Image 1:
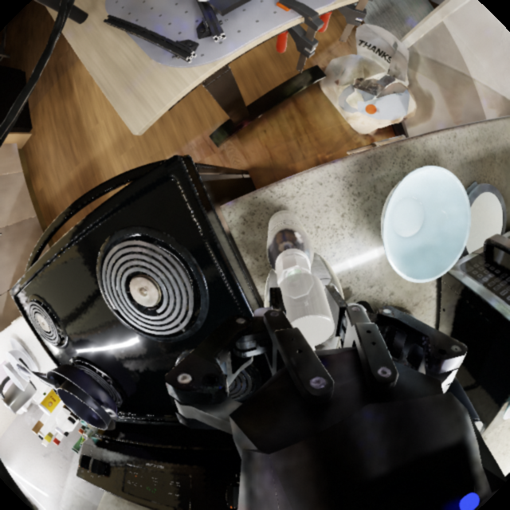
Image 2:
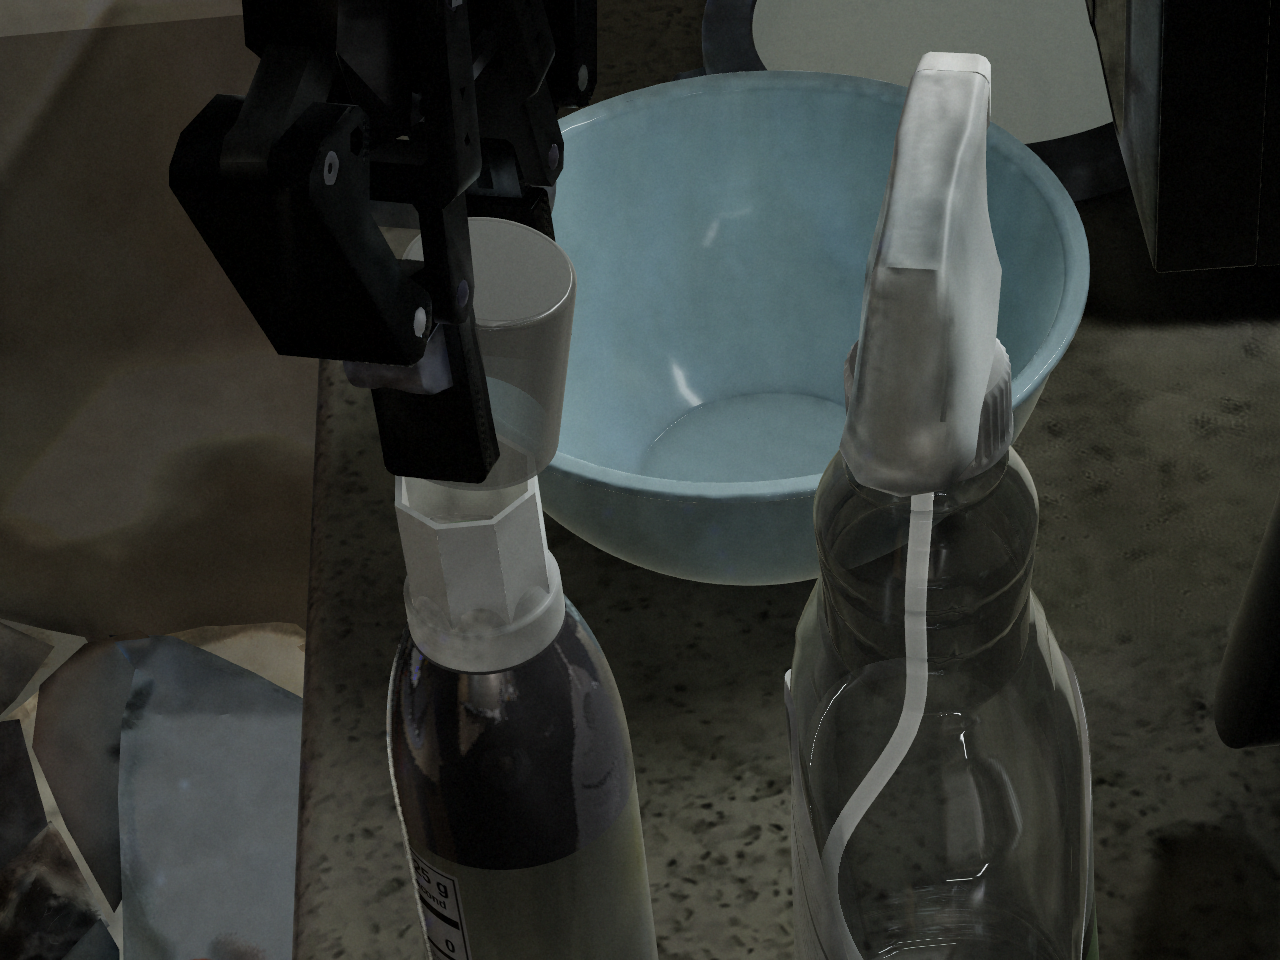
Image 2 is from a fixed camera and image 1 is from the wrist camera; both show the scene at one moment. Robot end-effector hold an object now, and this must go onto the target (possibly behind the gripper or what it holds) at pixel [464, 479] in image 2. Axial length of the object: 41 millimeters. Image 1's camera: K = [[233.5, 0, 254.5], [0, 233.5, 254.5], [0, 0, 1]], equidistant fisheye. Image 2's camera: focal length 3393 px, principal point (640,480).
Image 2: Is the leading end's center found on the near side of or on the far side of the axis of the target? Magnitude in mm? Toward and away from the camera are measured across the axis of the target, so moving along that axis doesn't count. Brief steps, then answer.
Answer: Image 2: leading end at (469,429), target at (464,479)
Image 1: leading end at (299,291), target at (295,282)
Let g be the gap along the axis, d the offset away from image 2's camera, and s the offset to the right in image 2
s ≈ 2.5 mm
In image 2 it looks 9.6 mm out along the axis: 0.75 g + 0.66 d = 9.6
In image 1 it looks 1.6 mm across the axis (right is positive): 0.97 d + 0.26 s = 1.6
Solving: g = 11.9 mm, d = 1.0 mm
So: far side, 1.0 mm

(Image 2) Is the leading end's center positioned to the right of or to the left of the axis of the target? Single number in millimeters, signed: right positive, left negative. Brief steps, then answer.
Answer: Leading end at (469,429), target at (464,479)
Gap along the axis ≈ 11.9 mm
Pushed straight on, it lands at (476,474)
Its miss has a component of 12.7 px right
Scale that way ≈ 5.02 px/mm
Offset = 12.7 / 5.02 = 2.5 mm
So: 2.5

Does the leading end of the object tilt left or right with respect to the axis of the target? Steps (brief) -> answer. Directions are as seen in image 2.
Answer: Leading end at (469,429)
30 mm back along its center line: (484,312)
If it were straight, that would be at (450,312)
The difference has a component of 33.8 px right
At about 5.23 px/mm, that's 33.8 / 5.23 = 6.5 mm
Its tail end leans asin(6.5 / 30) = 13° that way, so its leading end points left
So: left

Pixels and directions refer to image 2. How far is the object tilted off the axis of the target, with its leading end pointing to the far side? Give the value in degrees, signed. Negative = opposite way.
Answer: 2
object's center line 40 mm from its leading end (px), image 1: (309,331)
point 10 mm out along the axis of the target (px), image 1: (297,288)
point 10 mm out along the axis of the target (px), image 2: (458,441)
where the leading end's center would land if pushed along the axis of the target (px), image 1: (298,284)
